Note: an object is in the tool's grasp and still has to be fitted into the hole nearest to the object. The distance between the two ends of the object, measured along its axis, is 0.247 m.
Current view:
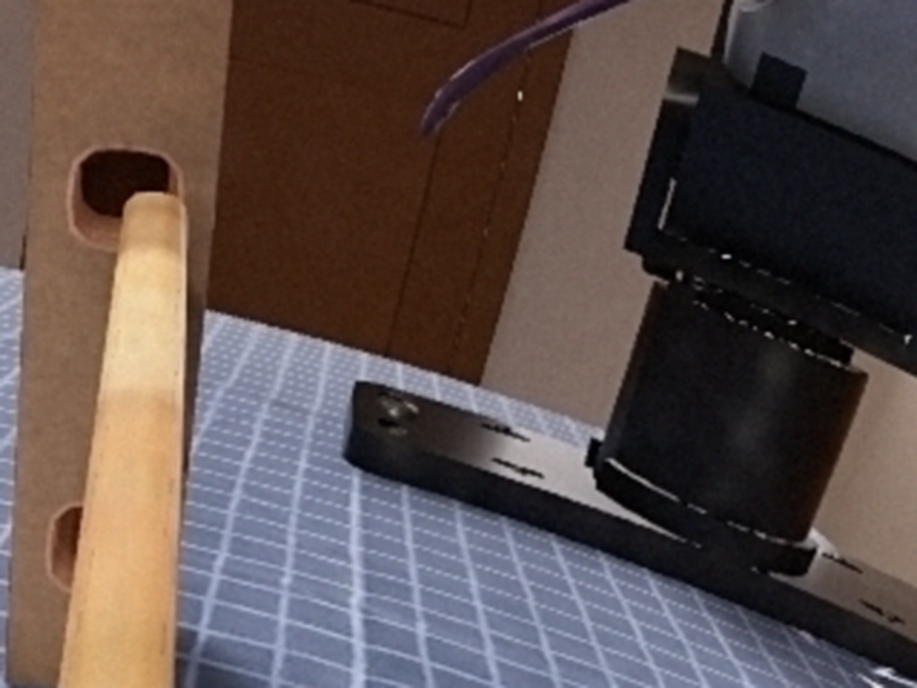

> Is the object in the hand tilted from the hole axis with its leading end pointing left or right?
right
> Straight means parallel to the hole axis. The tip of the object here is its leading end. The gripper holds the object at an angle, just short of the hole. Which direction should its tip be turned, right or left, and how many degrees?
Left, 2 degrees
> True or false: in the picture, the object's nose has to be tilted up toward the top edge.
False
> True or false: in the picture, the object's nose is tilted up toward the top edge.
True
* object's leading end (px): [155, 213]
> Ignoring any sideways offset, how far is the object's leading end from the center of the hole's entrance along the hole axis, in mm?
Unclear from nearly end-on: probably 5 to 24 mm. A look from the side would settle it.
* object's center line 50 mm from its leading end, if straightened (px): [168, 283]
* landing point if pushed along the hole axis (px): [152, 199]
